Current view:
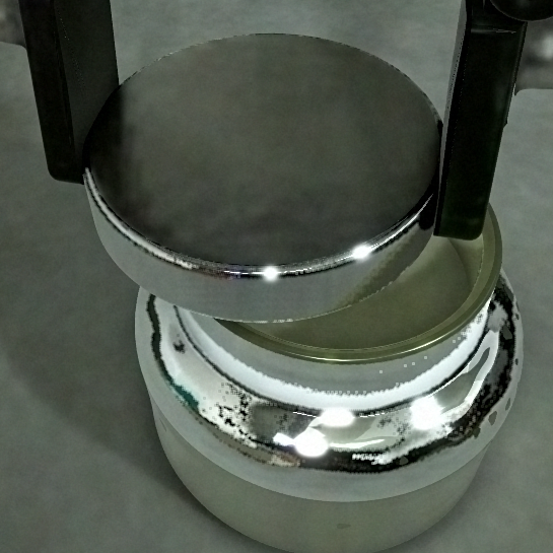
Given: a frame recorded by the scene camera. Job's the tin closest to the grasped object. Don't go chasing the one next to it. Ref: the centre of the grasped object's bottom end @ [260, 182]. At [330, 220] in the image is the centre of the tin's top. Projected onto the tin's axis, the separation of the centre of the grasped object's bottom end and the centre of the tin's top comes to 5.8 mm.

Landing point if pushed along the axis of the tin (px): [260, 204]
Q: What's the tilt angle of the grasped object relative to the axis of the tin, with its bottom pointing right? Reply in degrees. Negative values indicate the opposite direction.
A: 1
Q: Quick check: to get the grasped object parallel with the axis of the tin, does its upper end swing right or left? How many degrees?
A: Right, 1°
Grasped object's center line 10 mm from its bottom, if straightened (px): [261, 142]
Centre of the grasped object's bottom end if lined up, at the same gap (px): [332, 199]
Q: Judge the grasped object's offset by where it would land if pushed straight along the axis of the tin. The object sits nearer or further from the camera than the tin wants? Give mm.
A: Further, 3.4 mm.
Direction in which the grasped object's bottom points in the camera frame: [0.10, 0.71, 0.70]
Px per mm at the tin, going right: 5.5
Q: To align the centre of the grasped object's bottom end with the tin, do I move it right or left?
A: Right
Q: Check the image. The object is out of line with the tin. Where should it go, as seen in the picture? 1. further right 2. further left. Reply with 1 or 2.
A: 1
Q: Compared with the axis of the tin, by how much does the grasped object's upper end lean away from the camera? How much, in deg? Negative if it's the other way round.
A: 0
